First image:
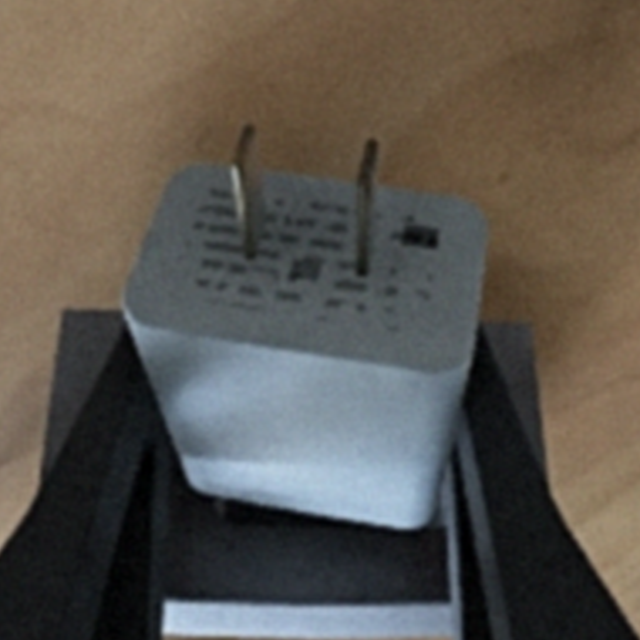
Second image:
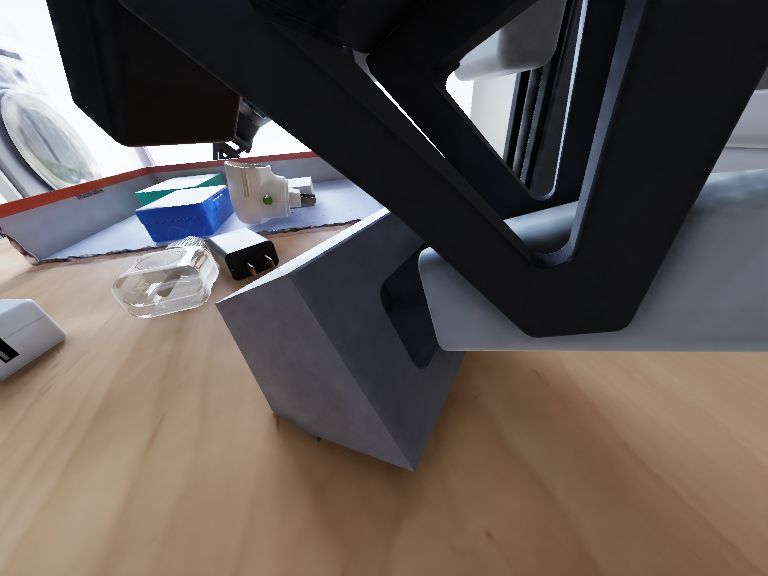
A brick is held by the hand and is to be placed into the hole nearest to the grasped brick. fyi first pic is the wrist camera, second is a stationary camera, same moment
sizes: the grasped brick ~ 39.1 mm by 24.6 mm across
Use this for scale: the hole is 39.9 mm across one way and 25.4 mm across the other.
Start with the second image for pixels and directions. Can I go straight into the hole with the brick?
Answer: No. Swing the brick's back end 3° up in the image and 7° toward the camera, pivoting on its leading end. Roll it 11° counterclockwise, as seen from its back end. Shift the brick 2 mm down in the image and 3 mm toward the camera. Then guide it straight in.
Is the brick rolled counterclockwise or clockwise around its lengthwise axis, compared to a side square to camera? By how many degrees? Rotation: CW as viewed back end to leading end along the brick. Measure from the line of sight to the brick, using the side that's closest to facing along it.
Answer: 14° counterclockwise
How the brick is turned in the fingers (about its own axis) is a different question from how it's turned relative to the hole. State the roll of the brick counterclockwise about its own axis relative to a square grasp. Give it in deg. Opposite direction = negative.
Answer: -11
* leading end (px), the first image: (320, 442)
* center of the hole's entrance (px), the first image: (338, 452)
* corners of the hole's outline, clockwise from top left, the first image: (219, 378), (454, 383), (463, 527), (212, 524)
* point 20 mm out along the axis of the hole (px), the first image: (349, 405)
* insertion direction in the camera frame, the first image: [-0.09, 0.50, 0.86]
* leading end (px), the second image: (452, 282)
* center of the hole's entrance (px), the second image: (431, 292)
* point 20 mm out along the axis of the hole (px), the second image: (504, 279)
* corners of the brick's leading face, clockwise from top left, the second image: (412, 254), (461, 230), (477, 299), (439, 358)
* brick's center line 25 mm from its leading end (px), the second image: (559, 266)
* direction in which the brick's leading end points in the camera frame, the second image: [-0.82, 0.13, 0.56]
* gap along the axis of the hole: 5 mm
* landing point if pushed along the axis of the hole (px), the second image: (435, 285)
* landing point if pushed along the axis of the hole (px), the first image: (318, 453)
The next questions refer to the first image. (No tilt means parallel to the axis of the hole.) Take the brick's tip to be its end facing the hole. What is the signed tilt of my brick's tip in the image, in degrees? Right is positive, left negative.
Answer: 6°
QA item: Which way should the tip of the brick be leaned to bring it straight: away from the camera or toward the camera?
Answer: The tip should be leaned 4° away from the camera.
